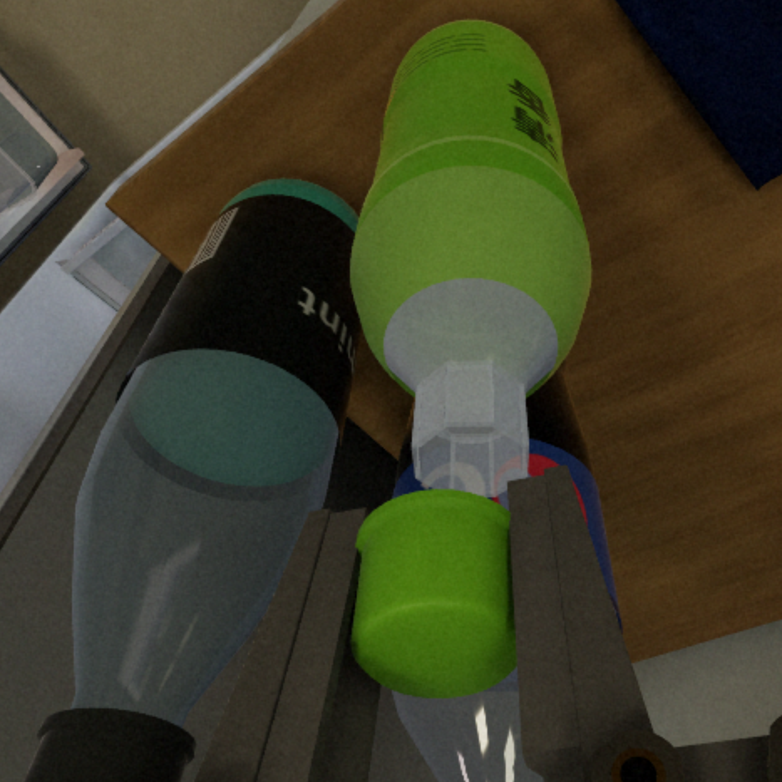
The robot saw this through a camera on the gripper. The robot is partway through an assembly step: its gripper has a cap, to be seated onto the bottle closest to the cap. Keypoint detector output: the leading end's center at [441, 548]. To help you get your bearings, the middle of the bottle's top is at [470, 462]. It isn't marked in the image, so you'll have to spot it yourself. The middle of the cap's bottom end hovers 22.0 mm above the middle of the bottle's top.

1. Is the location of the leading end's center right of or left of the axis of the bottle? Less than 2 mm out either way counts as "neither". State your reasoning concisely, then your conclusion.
Leading end at [441, 548], bottle at [470, 462]
Gap along the axis ≈ 22.0 mm
Pushed straight on, it lands at [444, 462]
Its miss has a component of 26.1 px left
Scale that way ≈ 4.59 px/mm
Offset = 26.1 / 4.59 = 5.7 mm
Answer: Left

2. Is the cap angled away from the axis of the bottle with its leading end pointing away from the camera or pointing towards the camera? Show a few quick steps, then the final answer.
Leading end at [441, 548]
20 mm back along its center line: [439, 642]
If it were straight, that would be at [437, 647]
The difference has a component of 4.9 px towards the camera
At about 2.82 px/mm, that's 4.9 / 2.82 = 1.7 mm
Its tail end leans asin(1.7 / 20) = 5° that way, so its leading end points away from the camera
Answer: Away

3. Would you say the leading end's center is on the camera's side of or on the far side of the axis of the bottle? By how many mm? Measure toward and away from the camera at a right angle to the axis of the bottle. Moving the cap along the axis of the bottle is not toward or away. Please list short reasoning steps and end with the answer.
Leading end at [441, 548], bottle at [470, 462]
Gap along the axis ≈ 22.0 mm
Pushed straight on, it lands at [444, 462]
Its miss has a component of 1.0 px away from the camera
Scale that way ≈ 3.04 px/mm
Offset = 1.0 / 3.04 = 0.3 mm
Answer: 0.3 mm to the far side
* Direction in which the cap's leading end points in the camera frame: [-0.02, -0.60, 0.80]
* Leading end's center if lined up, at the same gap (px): [470, 548]
